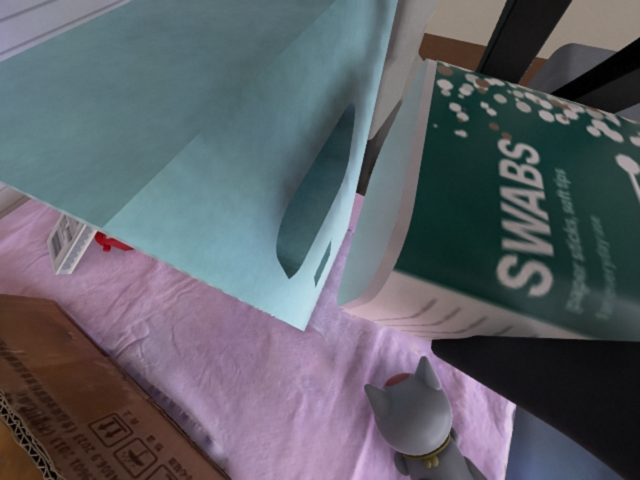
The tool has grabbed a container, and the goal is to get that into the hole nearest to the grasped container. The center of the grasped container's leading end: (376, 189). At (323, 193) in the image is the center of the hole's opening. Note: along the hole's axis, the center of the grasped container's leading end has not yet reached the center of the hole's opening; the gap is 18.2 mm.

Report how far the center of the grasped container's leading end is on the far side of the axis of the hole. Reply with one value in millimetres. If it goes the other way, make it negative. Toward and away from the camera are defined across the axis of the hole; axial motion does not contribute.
-16.9

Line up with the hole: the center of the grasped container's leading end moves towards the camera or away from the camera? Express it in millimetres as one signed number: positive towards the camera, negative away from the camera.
-16.9

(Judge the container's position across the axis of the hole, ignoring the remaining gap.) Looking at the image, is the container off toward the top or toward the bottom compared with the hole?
It's off toward the top of the image.

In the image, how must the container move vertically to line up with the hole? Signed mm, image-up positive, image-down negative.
-6.3 mm

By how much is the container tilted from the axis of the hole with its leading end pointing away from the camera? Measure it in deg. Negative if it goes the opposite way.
-9

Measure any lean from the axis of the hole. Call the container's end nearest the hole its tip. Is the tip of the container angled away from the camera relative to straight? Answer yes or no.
no

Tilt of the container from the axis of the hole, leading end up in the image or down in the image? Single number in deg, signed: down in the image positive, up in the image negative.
0

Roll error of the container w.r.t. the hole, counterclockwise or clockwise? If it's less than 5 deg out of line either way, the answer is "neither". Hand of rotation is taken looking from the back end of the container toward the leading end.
neither

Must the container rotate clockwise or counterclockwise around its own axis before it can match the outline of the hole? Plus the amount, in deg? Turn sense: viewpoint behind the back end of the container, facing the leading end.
clockwise, 1 deg
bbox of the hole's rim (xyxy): [276, 102, 355, 279]
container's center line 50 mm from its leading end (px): (559, 249)
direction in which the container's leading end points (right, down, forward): [-0.94, -0.33, 0.03]
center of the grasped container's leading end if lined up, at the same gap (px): (370, 209)
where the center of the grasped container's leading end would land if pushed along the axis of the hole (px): (315, 169)
